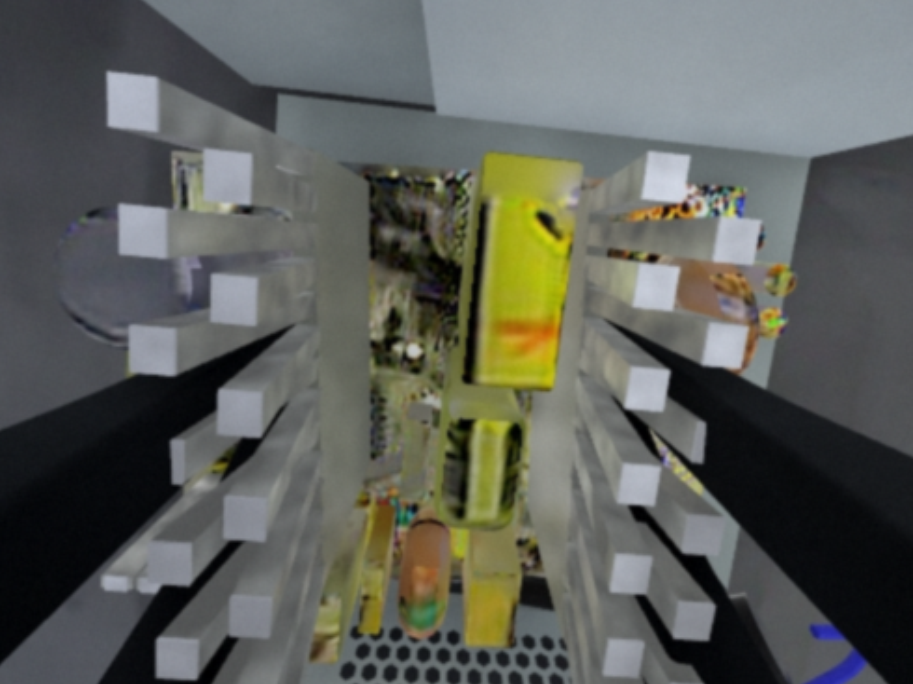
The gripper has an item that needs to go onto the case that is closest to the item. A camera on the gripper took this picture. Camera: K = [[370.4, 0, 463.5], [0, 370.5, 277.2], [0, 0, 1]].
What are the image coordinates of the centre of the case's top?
(520, 384)
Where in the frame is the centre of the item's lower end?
(453, 387)
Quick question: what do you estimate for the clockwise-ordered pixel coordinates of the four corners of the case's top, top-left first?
(276, 91), (813, 155), (721, 624), (251, 594)
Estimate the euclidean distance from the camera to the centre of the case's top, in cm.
10.8 cm
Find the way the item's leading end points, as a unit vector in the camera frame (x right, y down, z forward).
[-0.02, -0.12, 0.99]
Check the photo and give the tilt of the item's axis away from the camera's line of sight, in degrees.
23°
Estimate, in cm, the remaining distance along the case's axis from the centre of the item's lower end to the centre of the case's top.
0.51 cm
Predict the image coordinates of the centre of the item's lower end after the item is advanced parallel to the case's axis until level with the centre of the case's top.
(453, 379)
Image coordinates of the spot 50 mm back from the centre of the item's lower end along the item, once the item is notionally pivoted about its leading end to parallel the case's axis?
(453, 543)
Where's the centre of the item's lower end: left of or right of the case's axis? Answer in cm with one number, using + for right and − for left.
-1.80
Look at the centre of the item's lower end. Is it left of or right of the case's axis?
left
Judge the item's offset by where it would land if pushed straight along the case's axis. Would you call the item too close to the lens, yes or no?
Yes
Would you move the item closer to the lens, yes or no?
No
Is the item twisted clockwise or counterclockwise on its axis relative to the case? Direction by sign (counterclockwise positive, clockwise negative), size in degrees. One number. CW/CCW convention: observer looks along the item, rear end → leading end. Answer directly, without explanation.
3
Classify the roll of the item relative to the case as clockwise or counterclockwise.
counterclockwise
